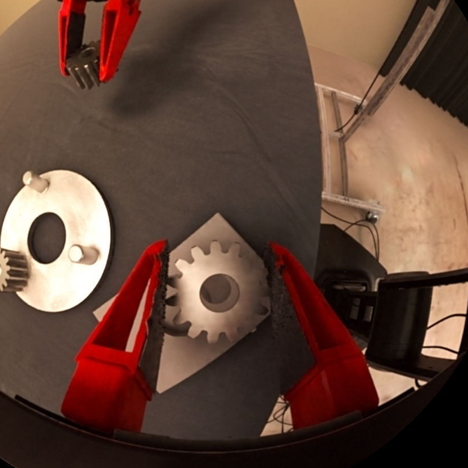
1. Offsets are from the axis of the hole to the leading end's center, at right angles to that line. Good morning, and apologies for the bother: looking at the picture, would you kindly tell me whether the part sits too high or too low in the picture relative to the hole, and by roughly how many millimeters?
Too high, by 14.8 mm
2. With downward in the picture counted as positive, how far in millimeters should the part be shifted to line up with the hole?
+14.8 mm
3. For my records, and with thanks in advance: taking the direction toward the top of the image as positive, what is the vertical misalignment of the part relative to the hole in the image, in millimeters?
+14.8 mm
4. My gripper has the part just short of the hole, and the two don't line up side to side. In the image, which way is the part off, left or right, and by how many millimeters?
Right, 23.6 mm
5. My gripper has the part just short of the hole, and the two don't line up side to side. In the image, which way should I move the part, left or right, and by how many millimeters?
Left, 23.6 mm
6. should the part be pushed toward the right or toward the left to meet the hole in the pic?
toward the left
